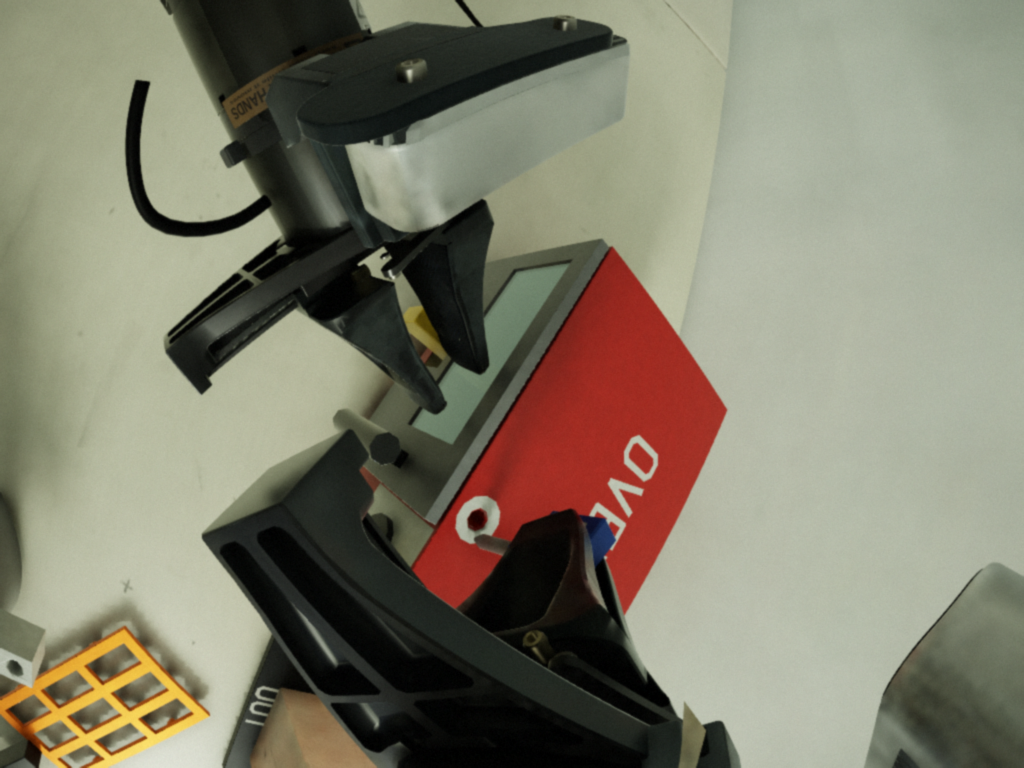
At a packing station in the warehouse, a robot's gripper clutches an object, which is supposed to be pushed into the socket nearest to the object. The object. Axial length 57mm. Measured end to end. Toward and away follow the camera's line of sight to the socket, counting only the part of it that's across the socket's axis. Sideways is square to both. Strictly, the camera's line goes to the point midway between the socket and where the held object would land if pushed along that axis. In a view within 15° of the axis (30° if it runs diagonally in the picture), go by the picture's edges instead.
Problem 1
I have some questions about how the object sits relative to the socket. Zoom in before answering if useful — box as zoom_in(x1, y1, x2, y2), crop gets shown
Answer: zoom_in(420, 490, 530, 600)
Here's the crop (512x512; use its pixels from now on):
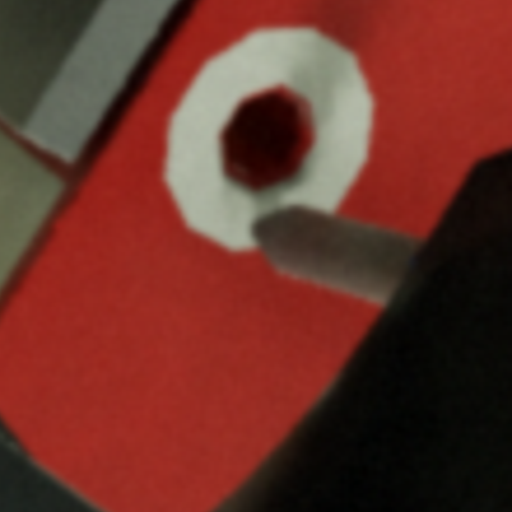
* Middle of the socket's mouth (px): (271, 140)
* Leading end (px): (259, 228)
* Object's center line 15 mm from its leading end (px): (365, 260)
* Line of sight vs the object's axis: 36 degrees
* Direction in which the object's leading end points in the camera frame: [-0.63, 0.09, 0.78]
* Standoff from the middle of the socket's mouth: 1.0 mm
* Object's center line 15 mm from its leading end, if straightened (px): (353, 295)
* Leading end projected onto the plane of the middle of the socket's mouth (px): (253, 224)
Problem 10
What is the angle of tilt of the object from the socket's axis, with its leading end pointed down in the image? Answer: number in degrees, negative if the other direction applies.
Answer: 11
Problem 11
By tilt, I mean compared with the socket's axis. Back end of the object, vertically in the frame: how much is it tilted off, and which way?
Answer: 11°, up
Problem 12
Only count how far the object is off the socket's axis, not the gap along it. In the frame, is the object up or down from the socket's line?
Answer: It's down from the line in the frame.
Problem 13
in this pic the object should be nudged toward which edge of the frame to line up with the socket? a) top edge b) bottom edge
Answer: a
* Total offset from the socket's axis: 7.8 mm
